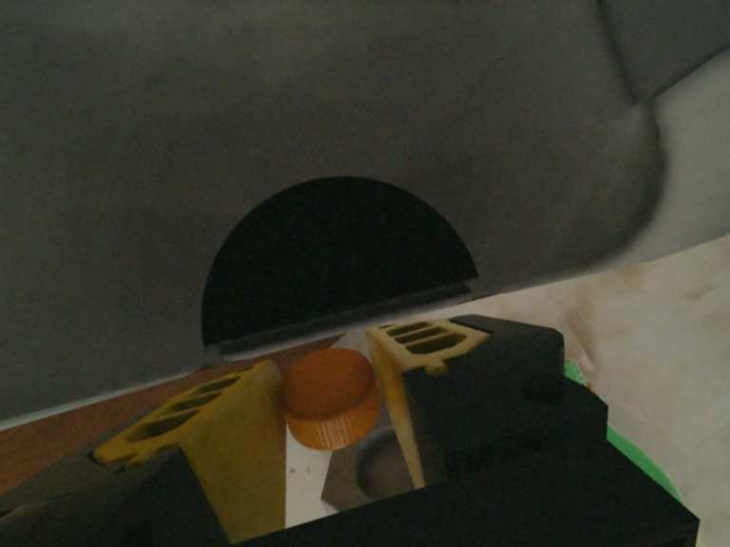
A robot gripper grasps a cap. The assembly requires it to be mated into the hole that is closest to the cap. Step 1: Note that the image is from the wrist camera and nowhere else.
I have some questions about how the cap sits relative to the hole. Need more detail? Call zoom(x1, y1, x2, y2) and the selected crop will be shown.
zoom(180, 237, 490, 547)
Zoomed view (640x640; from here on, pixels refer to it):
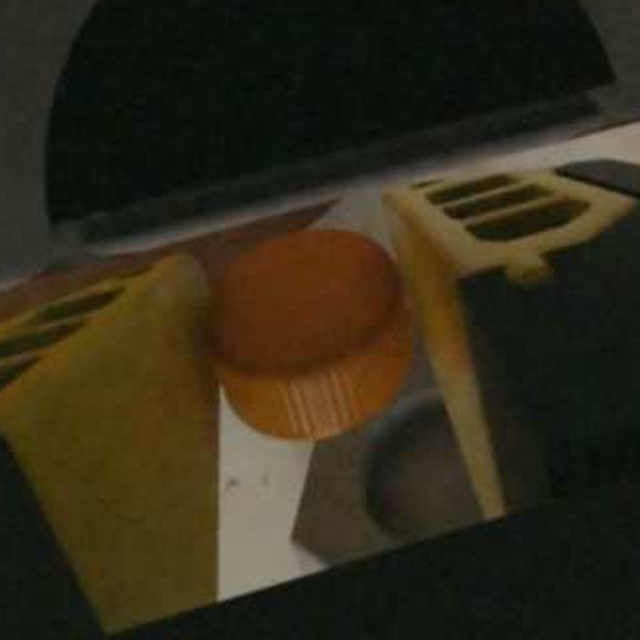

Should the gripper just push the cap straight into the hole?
No. Tilt the cap's tail end 3 degrees away from the camera, pivoting on its leading end. Shift the cap 1.50 cm right and 0.10 cm away from the camera. Then push it straight in.

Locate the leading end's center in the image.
(319, 351)

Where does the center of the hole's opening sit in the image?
(444, 459)

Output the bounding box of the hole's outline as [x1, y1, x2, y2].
[357, 385, 534, 551]

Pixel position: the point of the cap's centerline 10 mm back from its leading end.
(304, 304)

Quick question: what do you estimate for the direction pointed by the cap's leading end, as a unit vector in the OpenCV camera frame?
[0.18, 0.87, 0.46]

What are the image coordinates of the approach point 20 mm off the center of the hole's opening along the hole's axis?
(425, 378)

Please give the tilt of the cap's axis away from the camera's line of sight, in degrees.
44

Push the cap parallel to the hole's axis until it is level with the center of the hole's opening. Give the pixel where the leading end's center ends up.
(363, 492)
